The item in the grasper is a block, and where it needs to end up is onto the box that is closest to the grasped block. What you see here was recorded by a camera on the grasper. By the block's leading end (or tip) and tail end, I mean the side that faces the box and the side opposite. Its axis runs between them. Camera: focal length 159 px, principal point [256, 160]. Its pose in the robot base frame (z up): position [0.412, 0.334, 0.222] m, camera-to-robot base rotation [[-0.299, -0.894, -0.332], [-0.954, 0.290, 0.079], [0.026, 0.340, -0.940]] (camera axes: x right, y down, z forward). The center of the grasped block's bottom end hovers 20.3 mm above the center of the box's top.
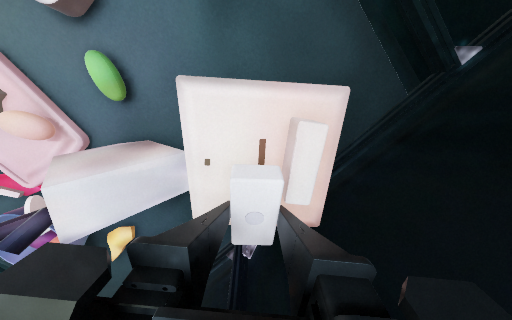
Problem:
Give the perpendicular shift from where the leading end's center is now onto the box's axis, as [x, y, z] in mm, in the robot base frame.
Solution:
[23.5, -14.4, 0.0]
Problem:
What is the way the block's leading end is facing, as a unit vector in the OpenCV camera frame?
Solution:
[-0.03, -0.50, 0.86]
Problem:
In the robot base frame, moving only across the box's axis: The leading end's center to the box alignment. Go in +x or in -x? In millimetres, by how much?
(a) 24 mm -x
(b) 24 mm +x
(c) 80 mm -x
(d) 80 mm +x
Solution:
b
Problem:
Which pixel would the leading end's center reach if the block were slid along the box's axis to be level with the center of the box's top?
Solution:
[253, 188]
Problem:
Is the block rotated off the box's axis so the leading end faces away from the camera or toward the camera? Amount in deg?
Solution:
Toward, 10 degrees
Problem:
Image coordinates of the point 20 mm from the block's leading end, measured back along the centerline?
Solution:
[254, 216]
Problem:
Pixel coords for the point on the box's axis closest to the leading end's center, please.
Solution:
[261, 173]
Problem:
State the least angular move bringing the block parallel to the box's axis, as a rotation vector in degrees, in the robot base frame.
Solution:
[3, 10, 0]
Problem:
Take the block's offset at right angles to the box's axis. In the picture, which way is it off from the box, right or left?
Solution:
left
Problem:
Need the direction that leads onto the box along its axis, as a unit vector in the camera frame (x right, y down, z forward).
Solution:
[-0.03, -0.34, 0.94]
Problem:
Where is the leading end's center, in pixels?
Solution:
[254, 199]
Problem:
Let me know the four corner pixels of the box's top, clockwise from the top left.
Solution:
[174, 74], [352, 84], [319, 227], [191, 225]
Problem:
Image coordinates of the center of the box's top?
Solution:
[260, 164]
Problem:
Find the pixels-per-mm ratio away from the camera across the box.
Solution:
0.9
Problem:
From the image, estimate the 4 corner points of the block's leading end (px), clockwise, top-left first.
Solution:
[232, 163], [280, 164], [270, 226], [233, 225]
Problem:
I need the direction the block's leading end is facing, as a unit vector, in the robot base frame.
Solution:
[0.17, -0.05, -0.98]
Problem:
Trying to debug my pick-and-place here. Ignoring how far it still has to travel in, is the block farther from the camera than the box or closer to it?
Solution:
Farther
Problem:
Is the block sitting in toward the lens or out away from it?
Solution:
out
